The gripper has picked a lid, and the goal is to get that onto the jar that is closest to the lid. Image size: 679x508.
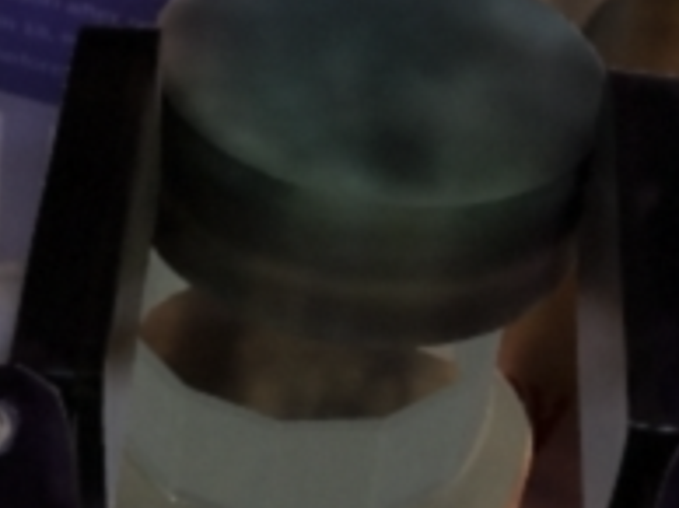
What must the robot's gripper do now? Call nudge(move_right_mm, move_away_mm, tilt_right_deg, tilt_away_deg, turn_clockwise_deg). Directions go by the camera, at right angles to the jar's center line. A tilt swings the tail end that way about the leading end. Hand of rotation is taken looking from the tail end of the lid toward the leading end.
nudge(-3.8, -3.3, -1, 0, 0)

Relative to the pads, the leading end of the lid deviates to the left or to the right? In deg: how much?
3 degrees left

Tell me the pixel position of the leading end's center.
[357, 191]

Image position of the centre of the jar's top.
[304, 289]

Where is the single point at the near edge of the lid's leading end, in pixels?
[338, 346]

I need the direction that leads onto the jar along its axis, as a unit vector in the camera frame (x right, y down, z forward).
[-0.11, 0.88, 0.46]

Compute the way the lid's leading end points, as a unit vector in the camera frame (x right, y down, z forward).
[-0.13, 0.88, 0.45]

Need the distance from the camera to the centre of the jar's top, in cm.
19.4 cm

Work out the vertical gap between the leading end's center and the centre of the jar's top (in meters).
0.0102

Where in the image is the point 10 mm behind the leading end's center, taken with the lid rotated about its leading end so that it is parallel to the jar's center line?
[369, 106]

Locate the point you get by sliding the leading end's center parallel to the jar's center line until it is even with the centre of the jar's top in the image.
[346, 273]
